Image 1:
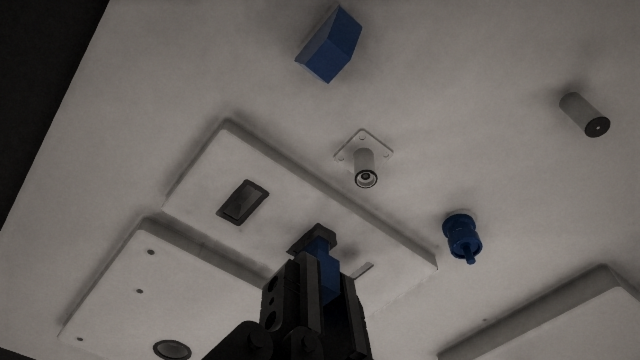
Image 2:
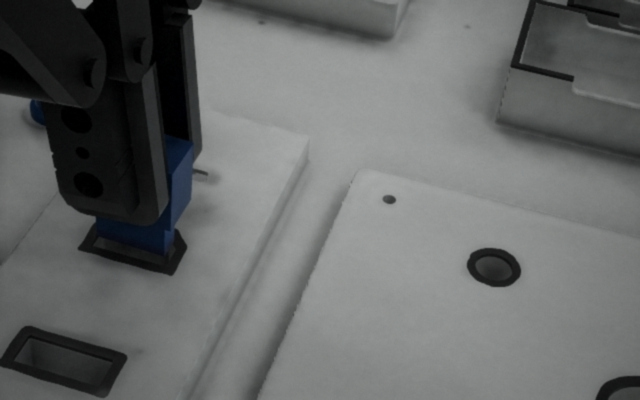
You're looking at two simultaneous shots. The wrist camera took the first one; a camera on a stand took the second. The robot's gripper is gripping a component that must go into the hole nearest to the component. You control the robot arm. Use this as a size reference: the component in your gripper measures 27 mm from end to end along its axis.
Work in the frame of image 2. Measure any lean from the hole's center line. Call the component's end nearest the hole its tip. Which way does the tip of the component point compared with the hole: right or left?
Left

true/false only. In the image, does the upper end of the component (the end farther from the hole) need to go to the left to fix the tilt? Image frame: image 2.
true
